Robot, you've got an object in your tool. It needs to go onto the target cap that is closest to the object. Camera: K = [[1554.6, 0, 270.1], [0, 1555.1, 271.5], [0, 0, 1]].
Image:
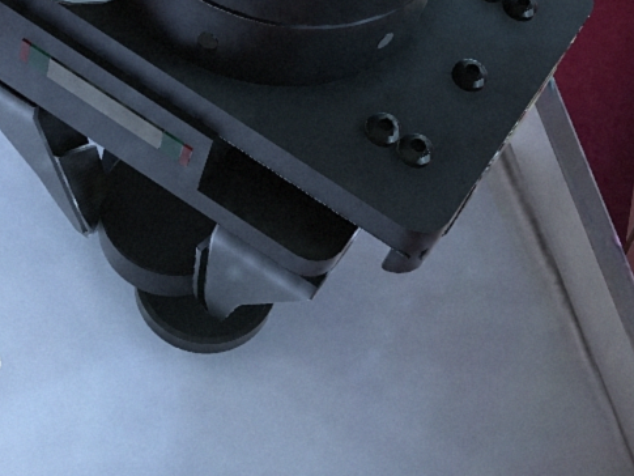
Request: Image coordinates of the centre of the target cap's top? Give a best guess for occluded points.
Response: (207,275)
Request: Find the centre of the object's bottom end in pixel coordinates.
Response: (171,229)
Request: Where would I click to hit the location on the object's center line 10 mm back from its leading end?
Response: (174,210)
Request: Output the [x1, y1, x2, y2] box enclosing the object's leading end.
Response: [97, 163, 243, 297]
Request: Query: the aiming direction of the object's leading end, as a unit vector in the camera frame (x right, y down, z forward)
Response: [-0.12, 0.36, 0.92]
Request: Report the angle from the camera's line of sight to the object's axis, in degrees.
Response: 23.2
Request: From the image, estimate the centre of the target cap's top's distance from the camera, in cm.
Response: 33.9 cm
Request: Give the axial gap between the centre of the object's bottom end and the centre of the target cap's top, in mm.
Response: 6.5
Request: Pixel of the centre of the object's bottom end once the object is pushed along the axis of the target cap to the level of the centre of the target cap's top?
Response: (169,240)
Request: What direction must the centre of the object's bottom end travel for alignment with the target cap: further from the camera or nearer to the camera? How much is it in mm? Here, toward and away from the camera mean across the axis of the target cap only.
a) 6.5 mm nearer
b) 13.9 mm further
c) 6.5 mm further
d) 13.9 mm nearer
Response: a
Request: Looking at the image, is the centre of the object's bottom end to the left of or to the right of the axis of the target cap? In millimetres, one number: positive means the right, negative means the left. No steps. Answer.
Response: -9.5
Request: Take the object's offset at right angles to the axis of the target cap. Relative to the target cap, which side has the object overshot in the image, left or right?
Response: Left
